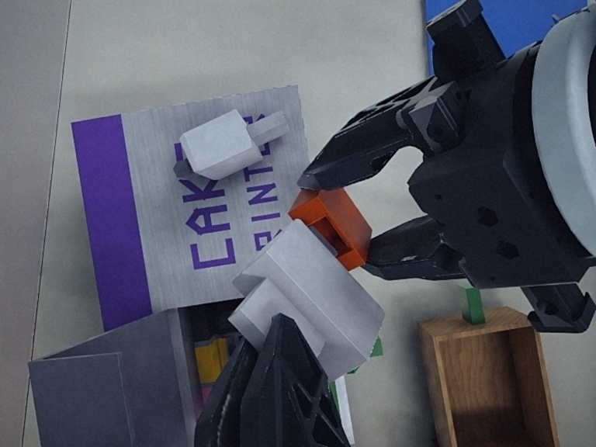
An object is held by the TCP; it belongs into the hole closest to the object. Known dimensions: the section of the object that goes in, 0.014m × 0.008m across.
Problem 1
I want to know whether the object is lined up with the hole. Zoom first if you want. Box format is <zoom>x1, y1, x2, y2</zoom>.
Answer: <zoom>240, 160, 400, 320</zoom>
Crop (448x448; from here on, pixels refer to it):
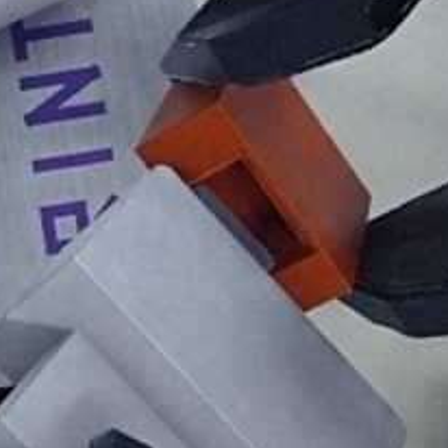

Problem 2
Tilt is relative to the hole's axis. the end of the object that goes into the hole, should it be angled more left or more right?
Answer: left

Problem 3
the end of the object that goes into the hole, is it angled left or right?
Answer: right

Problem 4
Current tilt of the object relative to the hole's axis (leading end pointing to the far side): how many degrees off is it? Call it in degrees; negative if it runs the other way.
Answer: 1

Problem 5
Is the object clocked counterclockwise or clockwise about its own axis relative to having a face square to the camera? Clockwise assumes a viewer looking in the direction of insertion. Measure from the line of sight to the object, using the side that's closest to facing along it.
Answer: clockwise

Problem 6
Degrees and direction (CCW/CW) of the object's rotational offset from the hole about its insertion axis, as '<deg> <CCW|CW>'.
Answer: 11 CCW

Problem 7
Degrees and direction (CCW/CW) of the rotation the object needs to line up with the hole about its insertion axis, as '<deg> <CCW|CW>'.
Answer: 11 CW
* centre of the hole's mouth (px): (243,219)
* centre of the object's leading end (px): (225,229)
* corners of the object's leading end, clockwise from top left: (176,208), (209,180), (274,251), (240,277)
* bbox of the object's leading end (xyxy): [176, 180, 274, 277]
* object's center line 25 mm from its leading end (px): (157,319)
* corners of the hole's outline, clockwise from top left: (178,189), (240,154), (309,249), (247,281)
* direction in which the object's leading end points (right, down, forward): [0.35, -0.38, 0.85]
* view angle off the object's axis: 31°
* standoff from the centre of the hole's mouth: 4 mm
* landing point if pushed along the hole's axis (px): (230,215)
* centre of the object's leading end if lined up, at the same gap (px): (238,233)
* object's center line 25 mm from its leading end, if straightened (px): (183,334)
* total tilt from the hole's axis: 8°
